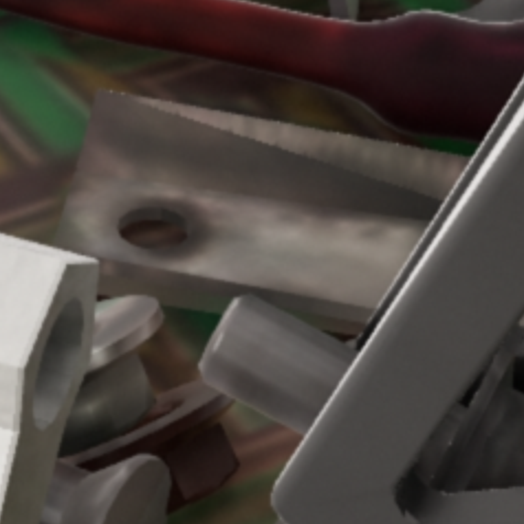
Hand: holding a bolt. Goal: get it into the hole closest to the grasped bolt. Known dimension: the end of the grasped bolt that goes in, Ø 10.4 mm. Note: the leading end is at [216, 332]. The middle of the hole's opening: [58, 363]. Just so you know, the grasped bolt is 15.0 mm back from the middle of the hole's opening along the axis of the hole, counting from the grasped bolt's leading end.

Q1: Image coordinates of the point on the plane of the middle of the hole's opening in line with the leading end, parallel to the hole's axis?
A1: [80, 296]
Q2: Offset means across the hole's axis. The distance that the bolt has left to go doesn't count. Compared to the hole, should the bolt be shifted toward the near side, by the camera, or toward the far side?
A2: Toward the near side, 1.4 mm.
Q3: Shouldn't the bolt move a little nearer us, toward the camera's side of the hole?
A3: Yes
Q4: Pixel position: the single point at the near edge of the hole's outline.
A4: [40, 359]
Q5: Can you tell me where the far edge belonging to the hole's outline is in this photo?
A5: [76, 367]
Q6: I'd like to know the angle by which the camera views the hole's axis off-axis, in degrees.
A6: 75°
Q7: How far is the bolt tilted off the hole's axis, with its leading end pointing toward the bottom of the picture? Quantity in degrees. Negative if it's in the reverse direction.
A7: -13
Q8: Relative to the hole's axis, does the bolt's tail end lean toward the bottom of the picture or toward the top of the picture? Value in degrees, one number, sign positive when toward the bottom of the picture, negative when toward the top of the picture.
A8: 13
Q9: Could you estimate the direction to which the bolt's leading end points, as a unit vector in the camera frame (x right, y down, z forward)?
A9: [-0.88, -0.47, 0.07]
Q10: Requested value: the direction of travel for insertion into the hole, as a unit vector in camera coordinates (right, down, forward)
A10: [-0.94, -0.25, 0.22]
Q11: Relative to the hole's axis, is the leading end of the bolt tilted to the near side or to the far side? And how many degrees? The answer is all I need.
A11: near side, 9°
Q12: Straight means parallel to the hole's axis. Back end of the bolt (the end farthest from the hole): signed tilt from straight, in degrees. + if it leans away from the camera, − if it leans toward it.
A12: 9°
